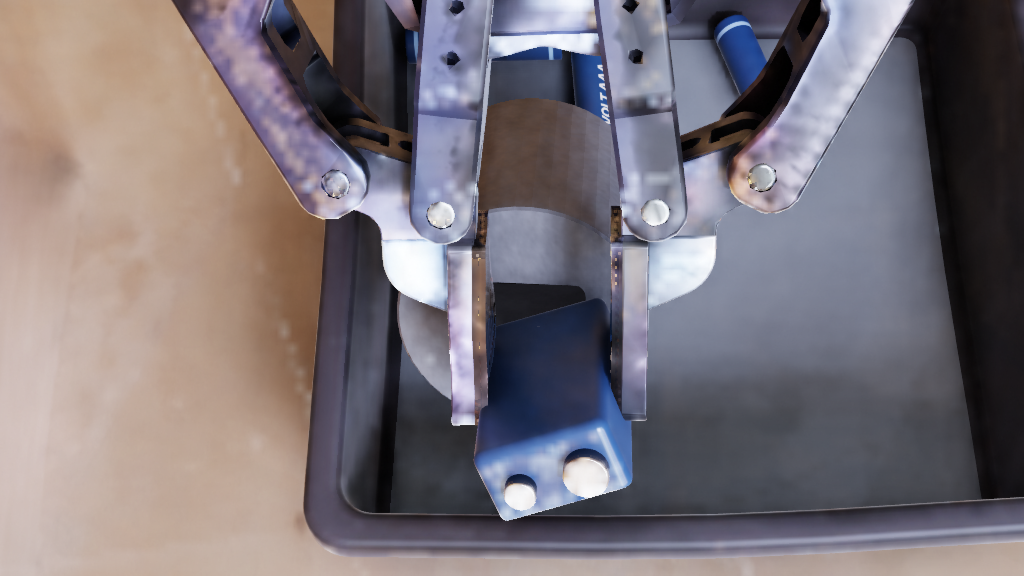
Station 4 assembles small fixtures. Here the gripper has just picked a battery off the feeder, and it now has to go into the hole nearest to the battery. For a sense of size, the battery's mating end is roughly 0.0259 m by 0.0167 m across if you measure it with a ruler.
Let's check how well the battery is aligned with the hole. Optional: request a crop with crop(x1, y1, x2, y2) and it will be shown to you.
crop(390, 160, 750, 520)
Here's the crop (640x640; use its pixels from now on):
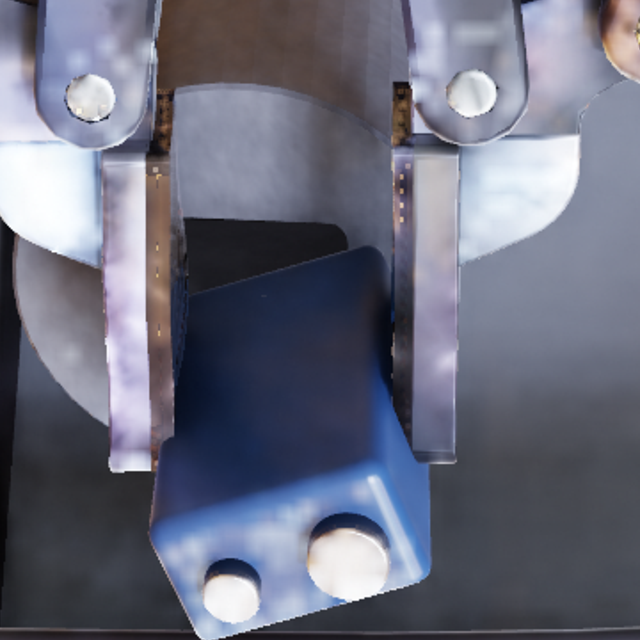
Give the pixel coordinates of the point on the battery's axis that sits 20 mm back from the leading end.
(297, 417)
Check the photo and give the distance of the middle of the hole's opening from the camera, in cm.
36.0 cm
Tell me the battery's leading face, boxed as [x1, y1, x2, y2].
[177, 233, 426, 406]
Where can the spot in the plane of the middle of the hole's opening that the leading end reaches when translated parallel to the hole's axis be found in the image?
(303, 300)
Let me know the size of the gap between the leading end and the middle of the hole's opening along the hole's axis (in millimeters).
5 mm
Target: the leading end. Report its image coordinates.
(302, 321)
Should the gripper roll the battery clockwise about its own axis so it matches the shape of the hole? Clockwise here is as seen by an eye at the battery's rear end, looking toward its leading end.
Yes
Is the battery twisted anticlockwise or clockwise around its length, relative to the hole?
Anticlockwise
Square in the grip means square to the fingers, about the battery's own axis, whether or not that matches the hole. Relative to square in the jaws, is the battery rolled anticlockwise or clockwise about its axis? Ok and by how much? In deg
Anticlockwise, 18 degrees
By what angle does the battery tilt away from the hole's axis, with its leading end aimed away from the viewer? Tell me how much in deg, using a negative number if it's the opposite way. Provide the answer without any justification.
1
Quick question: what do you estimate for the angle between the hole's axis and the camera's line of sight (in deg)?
32 degrees
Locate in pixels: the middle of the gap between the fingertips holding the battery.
(287, 433)
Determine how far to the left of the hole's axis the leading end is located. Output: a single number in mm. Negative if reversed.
-8
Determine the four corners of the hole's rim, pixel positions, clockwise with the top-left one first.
(119, 214), (351, 221), (348, 351), (121, 344)
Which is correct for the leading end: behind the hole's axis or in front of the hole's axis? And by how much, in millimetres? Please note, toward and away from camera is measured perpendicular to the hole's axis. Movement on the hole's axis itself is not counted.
Behind, 1 mm
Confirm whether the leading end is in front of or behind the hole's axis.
Behind
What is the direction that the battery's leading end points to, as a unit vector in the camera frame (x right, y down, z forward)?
[0.05, -0.50, 0.86]
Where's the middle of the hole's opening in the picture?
(235, 283)
